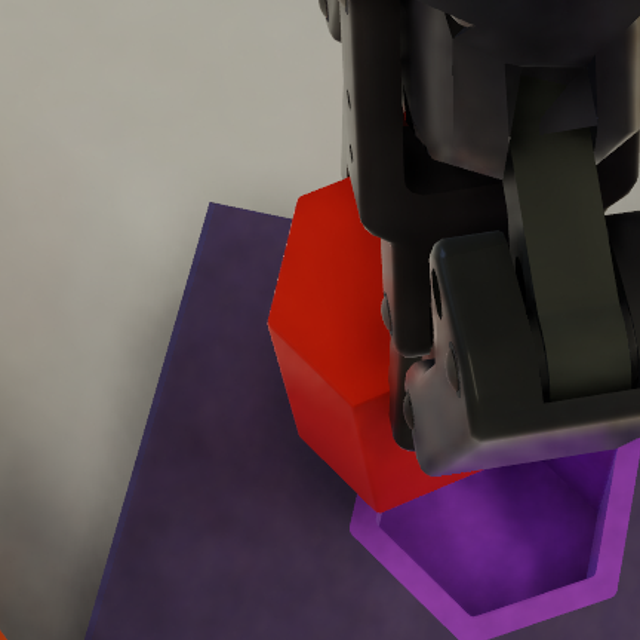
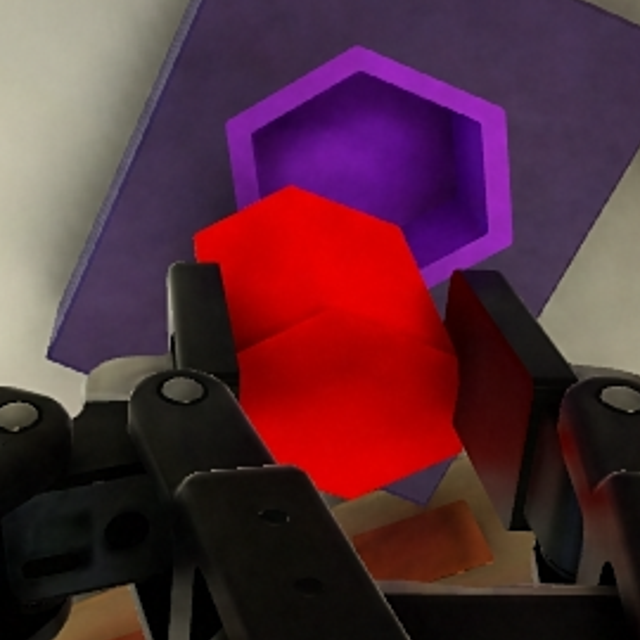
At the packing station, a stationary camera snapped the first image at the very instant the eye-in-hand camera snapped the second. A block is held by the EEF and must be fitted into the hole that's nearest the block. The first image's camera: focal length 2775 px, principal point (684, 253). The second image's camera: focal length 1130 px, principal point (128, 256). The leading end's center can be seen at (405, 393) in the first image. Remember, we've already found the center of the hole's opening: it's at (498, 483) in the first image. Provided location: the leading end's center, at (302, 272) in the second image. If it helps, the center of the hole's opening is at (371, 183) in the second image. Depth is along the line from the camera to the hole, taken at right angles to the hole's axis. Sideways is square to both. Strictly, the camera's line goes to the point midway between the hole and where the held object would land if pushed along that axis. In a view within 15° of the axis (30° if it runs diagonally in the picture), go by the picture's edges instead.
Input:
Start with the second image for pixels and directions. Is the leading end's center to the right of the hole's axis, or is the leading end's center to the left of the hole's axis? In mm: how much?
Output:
17.5 mm left

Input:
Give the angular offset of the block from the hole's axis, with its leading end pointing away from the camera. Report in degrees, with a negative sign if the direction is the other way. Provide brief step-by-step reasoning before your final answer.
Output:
Leading end at (302, 272)
30 mm back along its center line: (329, 372)
If it were straight, that would be at (324, 342)
The difference has a component of 31.2 px further from the camera
At about 5.95 px/mm, that's 31.2 / 5.95 = 5.2 mm
Its tail end leans asin(5.2 / 30) = 10° that way, so its leading end points nearer to the camera
Answer: -10

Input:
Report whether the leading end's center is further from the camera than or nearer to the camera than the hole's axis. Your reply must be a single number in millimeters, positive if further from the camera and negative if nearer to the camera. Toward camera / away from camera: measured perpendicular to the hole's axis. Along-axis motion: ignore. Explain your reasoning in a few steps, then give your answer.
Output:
The second image: leading end at (302, 272), hole at (371, 183)
The first image: leading end at (405, 393), hole at (498, 483)
Let g be the gap along the axis, d the offset away from the second image's camera, and s the offset to the right in the second image
s ≈ -17.5 mm
In the second image it looks 7.3 mm out along the axis: 0.33 g + 0.94 d + 0.12 s = 7.3
In the first image it looks 10.6 mm out along the axis: 0.48 g - 0.67 d - 0.56 s = 10.6
Solving: g = 10.5 mm, d = 6.3 mm
Answer: 6.3
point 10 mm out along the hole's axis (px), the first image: (505, 453)
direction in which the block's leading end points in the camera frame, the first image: [-0.01, 0.47, 0.88]
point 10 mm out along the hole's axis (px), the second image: (380, 200)
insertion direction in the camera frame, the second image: [0.03, -0.34, 0.94]
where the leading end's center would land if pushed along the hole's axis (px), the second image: (295, 252)
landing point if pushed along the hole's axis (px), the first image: (399, 425)
